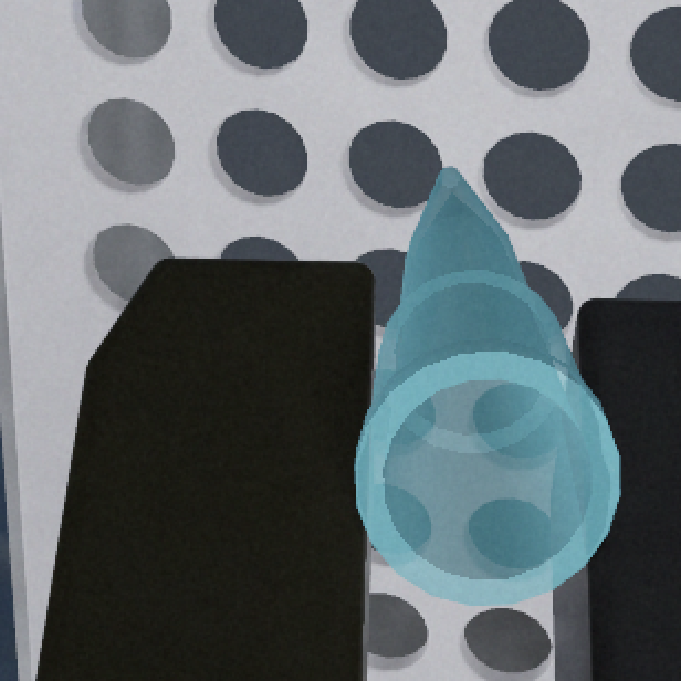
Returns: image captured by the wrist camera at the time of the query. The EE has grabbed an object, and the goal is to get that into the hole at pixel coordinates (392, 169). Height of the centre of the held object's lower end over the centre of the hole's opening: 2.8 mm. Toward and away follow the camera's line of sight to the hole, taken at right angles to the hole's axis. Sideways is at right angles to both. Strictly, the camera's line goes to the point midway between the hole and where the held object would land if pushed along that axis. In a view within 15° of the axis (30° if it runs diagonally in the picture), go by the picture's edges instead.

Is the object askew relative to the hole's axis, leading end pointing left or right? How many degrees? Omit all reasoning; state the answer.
4 degrees left

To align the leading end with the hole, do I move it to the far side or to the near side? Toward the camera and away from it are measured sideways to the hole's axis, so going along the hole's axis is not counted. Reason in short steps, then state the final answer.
Leading end at (449, 176), hole at (392, 169)
Gap along the axis ≈ 2.8 mm
Pushed straight in, it lands at (455, 164)
Its miss has a component of 34.3 px to the near side
Scale that way ≈ 12.16 px/mm
Offset = 34.3 / 12.16 = 2.8 mm
Final answer: far side

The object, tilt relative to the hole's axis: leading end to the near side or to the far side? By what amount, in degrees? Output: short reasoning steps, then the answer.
Leading end at (449, 176)
50 mm back along its center line: (470, 340)
If it were straight, that would be at (280, 531)
The difference has a component of 237.4 px to the near side
At about 18.49 px/mm, that's 237.4 / 18.49 = 12.8 mm
Its rear end leans asin(12.8 / 50) = 15° that way, so its leading end points to the far side
Final answer: 15 degrees to the far side

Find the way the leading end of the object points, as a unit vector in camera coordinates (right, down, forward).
[-0.02, -0.16, 0.99]
